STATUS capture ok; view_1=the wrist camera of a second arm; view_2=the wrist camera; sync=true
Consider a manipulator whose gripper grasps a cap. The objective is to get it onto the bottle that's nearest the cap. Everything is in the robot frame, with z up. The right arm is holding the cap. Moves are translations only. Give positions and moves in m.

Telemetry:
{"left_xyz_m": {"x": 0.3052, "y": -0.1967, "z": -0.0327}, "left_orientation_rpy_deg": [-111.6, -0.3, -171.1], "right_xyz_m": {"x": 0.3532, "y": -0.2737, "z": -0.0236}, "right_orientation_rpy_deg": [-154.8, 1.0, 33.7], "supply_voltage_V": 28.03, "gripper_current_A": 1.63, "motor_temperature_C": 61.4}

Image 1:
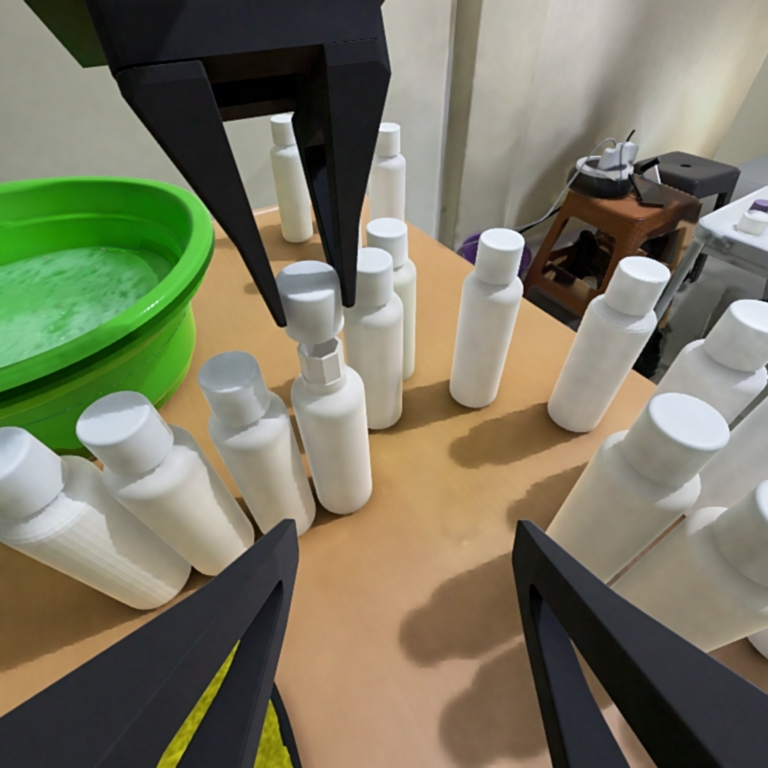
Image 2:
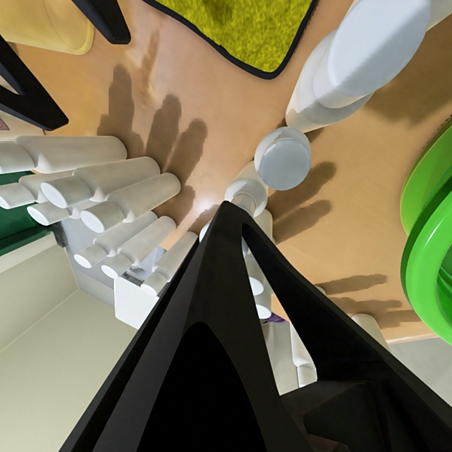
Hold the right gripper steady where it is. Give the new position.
{"x": 0.3532, "y": -0.2737, "z": -0.0236}
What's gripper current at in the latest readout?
1.63 A
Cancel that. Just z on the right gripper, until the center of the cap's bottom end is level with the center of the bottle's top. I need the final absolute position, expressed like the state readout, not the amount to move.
{"x": 0.3532, "y": -0.2737, "z": -0.0361}
